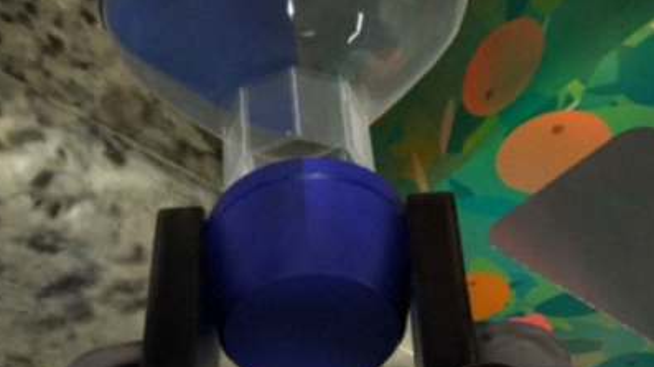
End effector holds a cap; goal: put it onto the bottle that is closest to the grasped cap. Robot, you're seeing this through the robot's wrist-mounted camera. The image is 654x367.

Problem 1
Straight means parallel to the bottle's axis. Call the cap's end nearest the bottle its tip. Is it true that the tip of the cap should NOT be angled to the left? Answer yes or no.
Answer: no
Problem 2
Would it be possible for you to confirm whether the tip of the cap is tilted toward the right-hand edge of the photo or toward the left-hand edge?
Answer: It is tilted toward the right-hand edge.
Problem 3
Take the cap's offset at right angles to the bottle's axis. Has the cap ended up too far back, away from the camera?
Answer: No
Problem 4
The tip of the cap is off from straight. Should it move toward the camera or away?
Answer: toward
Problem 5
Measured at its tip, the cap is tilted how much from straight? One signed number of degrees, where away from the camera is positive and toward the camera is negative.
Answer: +4.2°
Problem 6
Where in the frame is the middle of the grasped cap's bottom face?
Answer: (307, 231)
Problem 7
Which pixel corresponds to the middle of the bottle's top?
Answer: (299, 188)
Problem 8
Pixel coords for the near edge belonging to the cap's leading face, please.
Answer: (301, 152)
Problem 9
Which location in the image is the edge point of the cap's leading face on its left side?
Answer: (205, 238)
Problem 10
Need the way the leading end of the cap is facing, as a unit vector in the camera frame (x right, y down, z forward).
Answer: [0.02, -0.71, 0.71]
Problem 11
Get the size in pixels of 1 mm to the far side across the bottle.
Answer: 4.1
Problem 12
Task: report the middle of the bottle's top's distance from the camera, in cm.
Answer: 20.8 cm
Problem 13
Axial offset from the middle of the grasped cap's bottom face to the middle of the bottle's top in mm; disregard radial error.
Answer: 19 mm
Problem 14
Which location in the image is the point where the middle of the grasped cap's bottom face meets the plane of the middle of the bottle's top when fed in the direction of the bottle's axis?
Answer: (299, 145)
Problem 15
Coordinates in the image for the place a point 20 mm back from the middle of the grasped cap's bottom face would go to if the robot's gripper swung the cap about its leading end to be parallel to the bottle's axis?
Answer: (316, 333)
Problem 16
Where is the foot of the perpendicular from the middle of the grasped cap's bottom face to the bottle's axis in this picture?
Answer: (306, 274)
